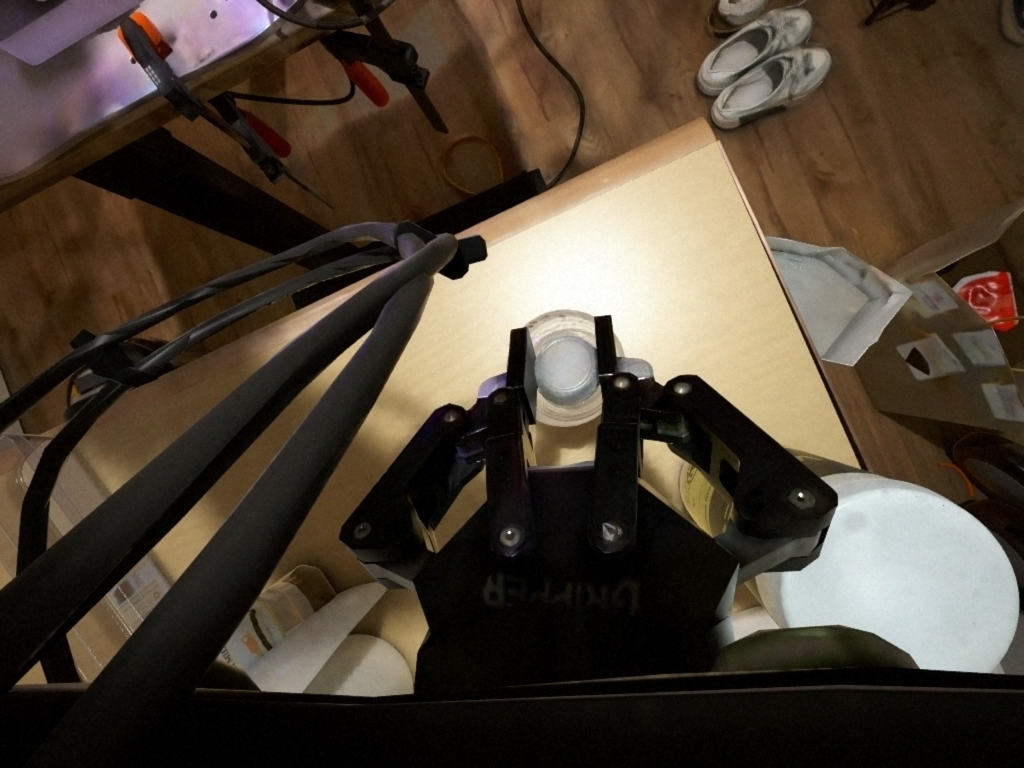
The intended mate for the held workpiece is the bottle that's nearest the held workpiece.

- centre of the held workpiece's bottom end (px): (568, 372)
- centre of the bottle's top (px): (559, 364)
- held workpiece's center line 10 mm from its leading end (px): (565, 365)
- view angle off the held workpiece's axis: 17.5 deg
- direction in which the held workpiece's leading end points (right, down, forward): [0.23, 0.25, 0.94]
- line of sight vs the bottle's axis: 3.2 deg
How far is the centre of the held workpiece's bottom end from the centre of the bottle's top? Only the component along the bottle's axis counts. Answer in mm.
Unclear when looking along the axis: about 0 to 21 mm. A look from the side would help.
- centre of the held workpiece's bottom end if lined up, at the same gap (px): (558, 364)
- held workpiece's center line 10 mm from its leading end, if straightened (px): (567, 372)
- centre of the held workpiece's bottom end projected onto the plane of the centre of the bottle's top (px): (569, 372)
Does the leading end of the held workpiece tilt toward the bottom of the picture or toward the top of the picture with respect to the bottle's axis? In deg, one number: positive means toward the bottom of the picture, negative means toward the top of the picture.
15.3
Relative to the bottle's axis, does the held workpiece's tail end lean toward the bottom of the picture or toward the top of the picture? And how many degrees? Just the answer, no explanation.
up, 15.3 deg
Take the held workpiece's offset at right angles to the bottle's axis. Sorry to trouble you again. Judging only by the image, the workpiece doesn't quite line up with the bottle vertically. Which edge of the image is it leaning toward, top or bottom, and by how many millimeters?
Bottom, 3.4 mm
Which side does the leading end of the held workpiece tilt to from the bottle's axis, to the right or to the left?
right
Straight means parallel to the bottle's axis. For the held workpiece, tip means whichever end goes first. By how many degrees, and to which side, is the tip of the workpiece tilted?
5.5° to the right
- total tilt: 16.3 deg
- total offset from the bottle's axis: 5.5 mm
